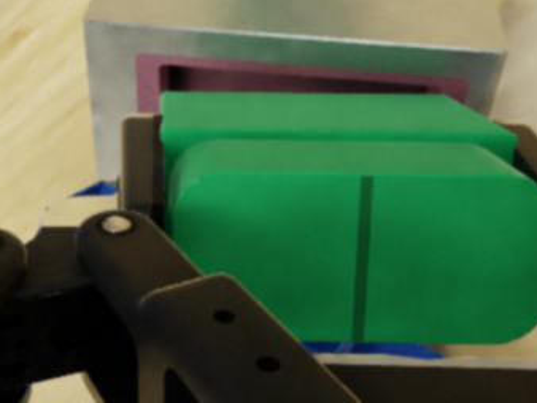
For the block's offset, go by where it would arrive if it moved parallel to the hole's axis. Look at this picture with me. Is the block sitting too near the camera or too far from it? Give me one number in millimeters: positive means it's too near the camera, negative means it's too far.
+4 mm
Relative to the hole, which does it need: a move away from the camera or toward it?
away
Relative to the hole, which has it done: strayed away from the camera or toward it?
toward
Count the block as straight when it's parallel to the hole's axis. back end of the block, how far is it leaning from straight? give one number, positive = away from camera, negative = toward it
-29°
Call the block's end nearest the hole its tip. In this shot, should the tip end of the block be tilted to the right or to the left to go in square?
It should be tilted to the right.
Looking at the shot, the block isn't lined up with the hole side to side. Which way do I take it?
Left
